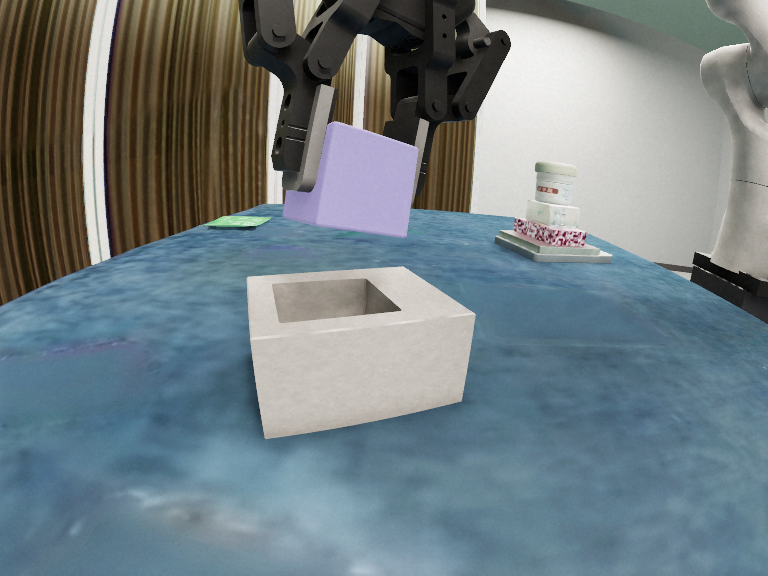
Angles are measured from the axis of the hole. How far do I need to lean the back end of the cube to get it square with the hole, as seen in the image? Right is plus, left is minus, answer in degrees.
-8°
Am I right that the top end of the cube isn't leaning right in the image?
No
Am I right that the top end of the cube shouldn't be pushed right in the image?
Yes
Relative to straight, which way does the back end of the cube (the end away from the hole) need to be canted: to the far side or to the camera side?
Camera side
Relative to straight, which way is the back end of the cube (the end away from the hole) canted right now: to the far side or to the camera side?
Far side
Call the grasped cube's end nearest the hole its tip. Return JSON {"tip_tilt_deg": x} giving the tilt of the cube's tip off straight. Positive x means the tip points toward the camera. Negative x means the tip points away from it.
{"tip_tilt_deg": 7}
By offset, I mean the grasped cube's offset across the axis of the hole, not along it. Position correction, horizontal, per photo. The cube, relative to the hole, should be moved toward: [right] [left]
Left
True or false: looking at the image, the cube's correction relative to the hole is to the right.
False
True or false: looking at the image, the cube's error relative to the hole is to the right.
True
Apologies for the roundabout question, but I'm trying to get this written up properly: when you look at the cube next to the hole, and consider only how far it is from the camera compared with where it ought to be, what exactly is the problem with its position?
It's too far from the camera
